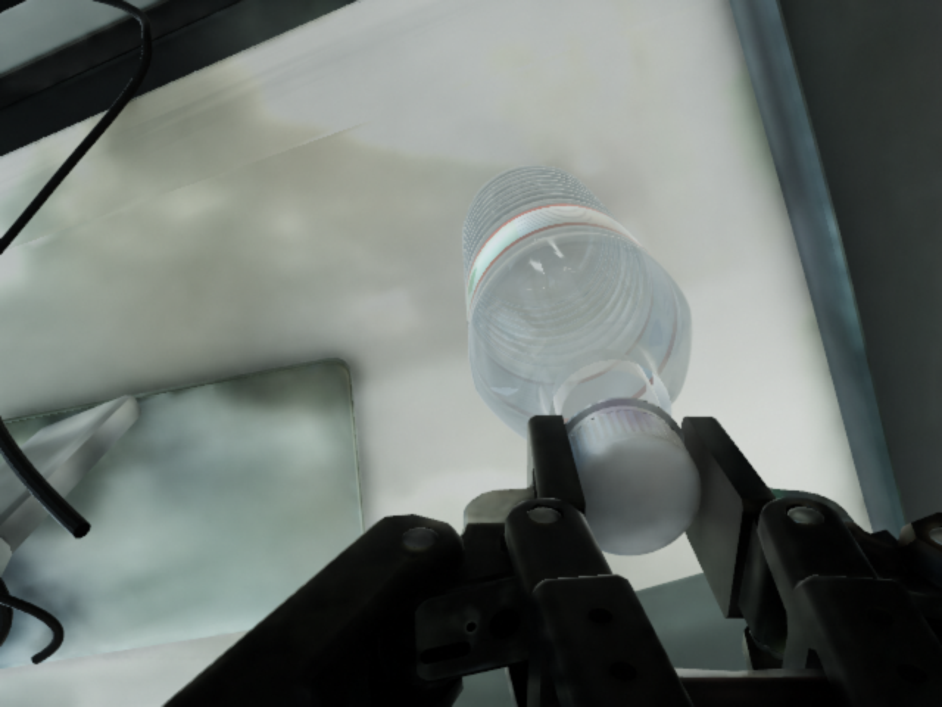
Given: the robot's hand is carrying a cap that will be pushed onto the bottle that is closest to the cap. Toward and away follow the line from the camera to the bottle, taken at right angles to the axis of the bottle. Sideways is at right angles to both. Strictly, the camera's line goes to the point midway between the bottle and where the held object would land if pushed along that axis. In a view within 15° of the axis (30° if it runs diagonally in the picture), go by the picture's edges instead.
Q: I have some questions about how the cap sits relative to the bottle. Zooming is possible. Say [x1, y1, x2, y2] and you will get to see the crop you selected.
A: [480, 320, 730, 570]
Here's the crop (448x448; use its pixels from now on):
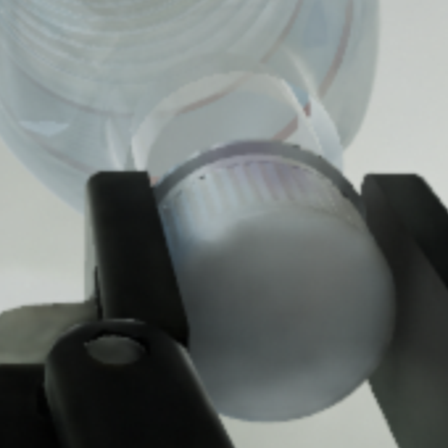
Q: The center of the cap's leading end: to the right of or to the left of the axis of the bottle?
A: Left
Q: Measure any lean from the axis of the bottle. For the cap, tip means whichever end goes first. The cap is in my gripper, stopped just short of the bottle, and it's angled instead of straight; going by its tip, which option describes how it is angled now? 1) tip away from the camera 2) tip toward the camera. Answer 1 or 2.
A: 1
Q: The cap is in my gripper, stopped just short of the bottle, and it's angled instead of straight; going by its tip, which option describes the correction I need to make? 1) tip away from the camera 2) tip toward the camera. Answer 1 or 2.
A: 2
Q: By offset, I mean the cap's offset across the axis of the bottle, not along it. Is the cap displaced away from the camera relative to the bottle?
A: Yes
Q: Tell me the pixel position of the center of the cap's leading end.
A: (248, 249)
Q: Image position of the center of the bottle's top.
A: (233, 174)
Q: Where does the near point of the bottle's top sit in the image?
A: (201, 97)
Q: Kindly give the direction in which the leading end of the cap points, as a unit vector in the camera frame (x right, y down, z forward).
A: [-0.01, -0.32, 0.95]
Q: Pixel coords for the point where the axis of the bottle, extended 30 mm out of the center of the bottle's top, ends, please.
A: (287, 296)
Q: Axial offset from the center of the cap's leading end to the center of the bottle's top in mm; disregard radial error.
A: 16 mm
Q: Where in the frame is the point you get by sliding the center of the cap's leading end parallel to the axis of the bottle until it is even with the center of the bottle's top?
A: (223, 190)
